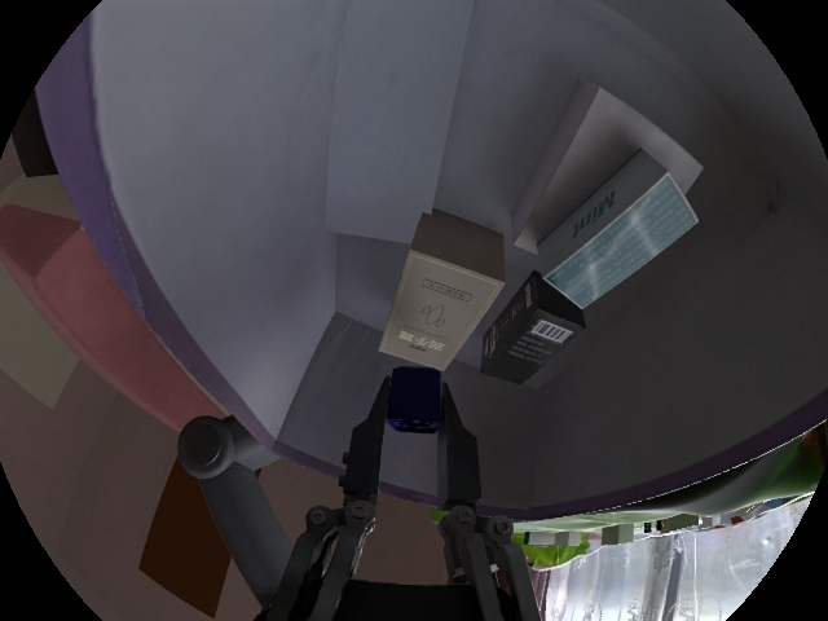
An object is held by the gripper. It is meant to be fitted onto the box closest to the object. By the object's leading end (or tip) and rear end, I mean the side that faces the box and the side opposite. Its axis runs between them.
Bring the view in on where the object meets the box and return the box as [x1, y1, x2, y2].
[320, 170, 590, 440]
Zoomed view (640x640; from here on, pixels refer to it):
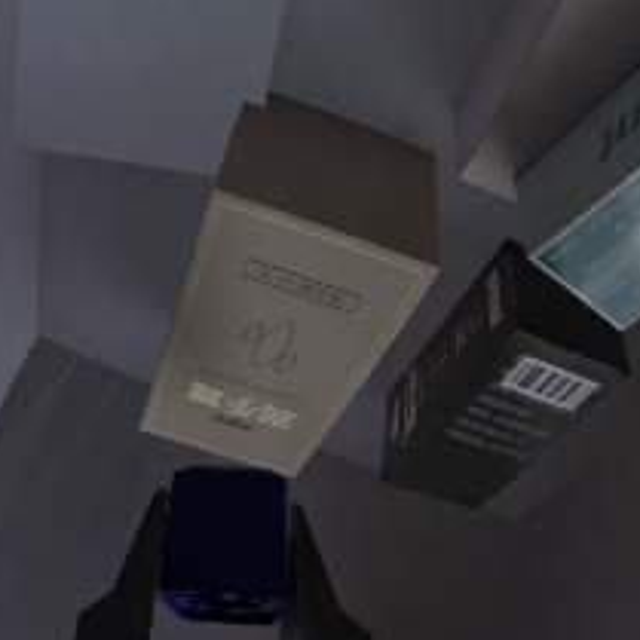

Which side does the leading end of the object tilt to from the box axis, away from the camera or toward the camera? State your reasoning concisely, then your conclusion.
If it were straight, the object would be seen about 62° from end-on
It's seen about 74° from end-on
Its rear end leans 74 - 62 = 12° away from the camera, so its leading end points toward the camera
Answer: toward

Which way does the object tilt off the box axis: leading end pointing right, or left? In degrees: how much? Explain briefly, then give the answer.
Leading end at (232, 498)
20 mm back along its center line: (225, 589)
If it were straight, that would be at (213, 582)
The difference has a component of 13.7 px right
At about 4.88 px/mm, that's 13.7 / 4.88 = 2.8 mm
Its rear end leans asin(2.8 / 20) = 8° that way, so its leading end points left
Answer: left, 8 degrees

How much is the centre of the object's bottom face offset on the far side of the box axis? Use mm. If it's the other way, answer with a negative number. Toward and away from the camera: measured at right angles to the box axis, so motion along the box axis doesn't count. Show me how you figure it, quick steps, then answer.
Leading end at (232, 498), box at (262, 365)
Gap along the axis ≈ 37.6 mm
Pushed straight on, it lands at (262, 366)
Its miss has a component of 0.6 px away from the camera
Scale that way ≈ 2.54 px/mm
Offset = 0.6 / 2.54 = 0.2 mm
Answer: 0.2

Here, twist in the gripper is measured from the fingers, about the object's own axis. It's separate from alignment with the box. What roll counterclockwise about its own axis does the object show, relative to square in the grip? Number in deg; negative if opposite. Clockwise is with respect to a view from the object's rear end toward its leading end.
7

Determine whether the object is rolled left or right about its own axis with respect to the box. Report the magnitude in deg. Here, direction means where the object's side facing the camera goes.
left, 15 degrees

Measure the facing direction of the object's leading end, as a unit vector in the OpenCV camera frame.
[0.07, -0.87, 0.49]

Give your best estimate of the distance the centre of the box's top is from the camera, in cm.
17.7 cm

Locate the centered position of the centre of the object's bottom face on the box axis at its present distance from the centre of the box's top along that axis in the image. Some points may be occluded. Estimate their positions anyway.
(233, 498)
